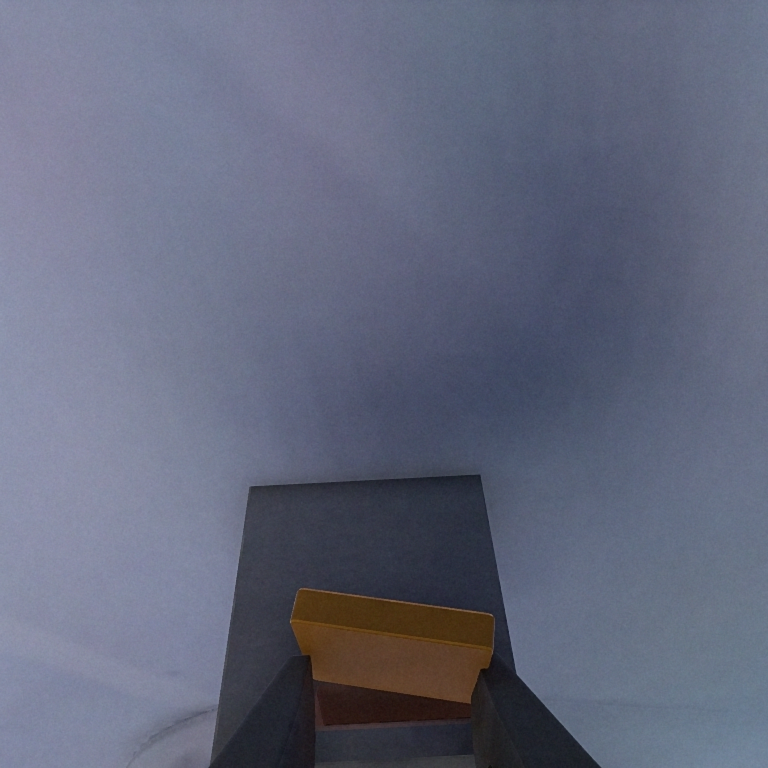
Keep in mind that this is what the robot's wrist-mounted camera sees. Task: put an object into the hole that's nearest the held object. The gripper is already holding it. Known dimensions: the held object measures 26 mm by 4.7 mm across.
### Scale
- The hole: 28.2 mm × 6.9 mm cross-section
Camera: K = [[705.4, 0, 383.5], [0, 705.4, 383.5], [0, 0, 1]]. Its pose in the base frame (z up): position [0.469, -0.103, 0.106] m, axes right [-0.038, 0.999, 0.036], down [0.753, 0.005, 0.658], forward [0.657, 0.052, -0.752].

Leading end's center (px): [395, 676]
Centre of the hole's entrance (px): [397, 701]
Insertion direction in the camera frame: [0.04, 0.75, 0.66]
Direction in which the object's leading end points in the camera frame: [0.03, 0.62, 0.79]
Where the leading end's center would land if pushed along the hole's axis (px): [398, 715]
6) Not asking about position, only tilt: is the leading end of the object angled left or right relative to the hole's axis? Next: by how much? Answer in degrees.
0 deg
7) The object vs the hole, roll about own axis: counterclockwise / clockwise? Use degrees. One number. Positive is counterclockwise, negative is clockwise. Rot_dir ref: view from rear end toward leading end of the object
-11
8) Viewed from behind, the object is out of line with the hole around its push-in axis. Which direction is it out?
Clockwise
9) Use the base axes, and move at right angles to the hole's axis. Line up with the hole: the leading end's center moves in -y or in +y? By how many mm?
0 mm
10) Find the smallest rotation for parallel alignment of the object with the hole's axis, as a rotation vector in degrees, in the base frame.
[1, -11, 0]
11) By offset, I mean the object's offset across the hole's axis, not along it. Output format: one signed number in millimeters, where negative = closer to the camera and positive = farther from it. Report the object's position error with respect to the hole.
-2
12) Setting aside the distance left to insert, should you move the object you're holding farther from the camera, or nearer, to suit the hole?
Farther
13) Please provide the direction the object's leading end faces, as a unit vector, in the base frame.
[0.98, 0.08, -0.18]
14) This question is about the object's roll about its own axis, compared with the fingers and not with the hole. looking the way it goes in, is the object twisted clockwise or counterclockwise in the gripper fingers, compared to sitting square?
clockwise
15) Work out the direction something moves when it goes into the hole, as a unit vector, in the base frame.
[1.00, 0.08, 0.00]
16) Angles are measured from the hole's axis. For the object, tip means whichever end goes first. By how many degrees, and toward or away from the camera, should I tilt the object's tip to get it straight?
11 degrees, toward the camera.
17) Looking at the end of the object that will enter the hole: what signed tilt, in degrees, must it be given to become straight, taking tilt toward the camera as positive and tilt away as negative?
11°
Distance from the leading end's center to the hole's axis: 2 mm
